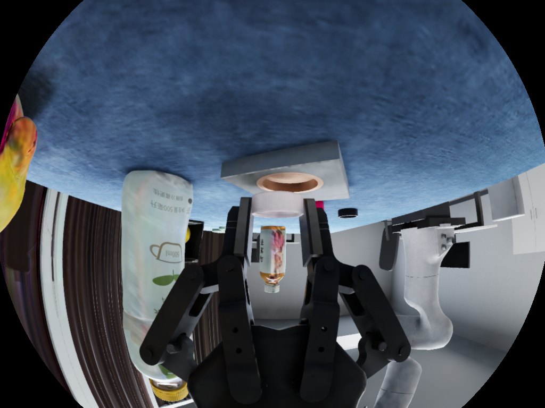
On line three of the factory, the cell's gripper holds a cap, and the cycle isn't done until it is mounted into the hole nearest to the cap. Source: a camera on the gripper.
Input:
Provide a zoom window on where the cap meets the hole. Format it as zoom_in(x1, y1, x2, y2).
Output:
zoom_in(180, 110, 340, 270)
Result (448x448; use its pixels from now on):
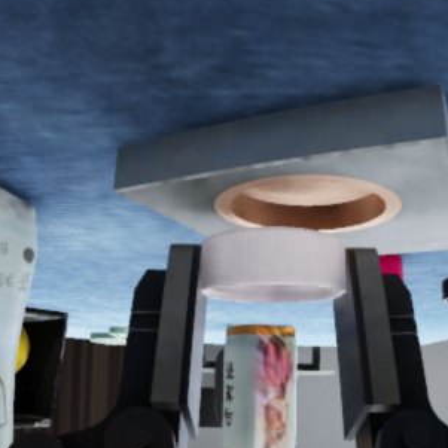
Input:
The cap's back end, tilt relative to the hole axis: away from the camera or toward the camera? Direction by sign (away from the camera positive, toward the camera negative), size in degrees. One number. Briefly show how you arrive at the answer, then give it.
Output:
If it were straight, the cap would be seen about 76° from end-on
It's seen about 77° from end-on
Its back end leans 77 - 76 = 1° away from the camera, so its leading end points toward the camera
Final answer: 1
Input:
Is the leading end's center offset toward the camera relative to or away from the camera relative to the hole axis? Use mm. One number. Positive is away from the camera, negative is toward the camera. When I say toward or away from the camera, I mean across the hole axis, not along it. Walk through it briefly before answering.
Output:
Leading end at [272, 243], hole at [307, 209]
Gap along the axis ≈ 9.0 mm
Pushed straight in, it lands at [273, 204]
Its miss has a component of 4.5 px toward the camera
Scale that way ≈ 1.36 px/mm
Offset = 4.5 / 1.36 = 3.3 mm
Final answer: -3.3
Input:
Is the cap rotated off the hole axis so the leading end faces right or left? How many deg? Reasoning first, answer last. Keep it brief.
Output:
Leading end at [272, 243]
10 mm back along its center line: [272, 287]
If it were straight, that would be at [272, 287]
The difference has a component of 0.4 px right
At about 4.58 px/mm, that's 0.4 / 4.58 = 0.1 mm
Its back end leans asin(0.1 / 10) = 1° that way, so its leading end points left
Final answer: left, 1°
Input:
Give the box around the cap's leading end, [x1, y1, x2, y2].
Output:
[200, 224, 344, 257]
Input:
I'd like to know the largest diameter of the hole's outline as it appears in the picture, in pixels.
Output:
157 px
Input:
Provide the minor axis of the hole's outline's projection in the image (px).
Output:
49 px
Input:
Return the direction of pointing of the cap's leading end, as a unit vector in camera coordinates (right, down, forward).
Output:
[0.01, -0.98, 0.19]
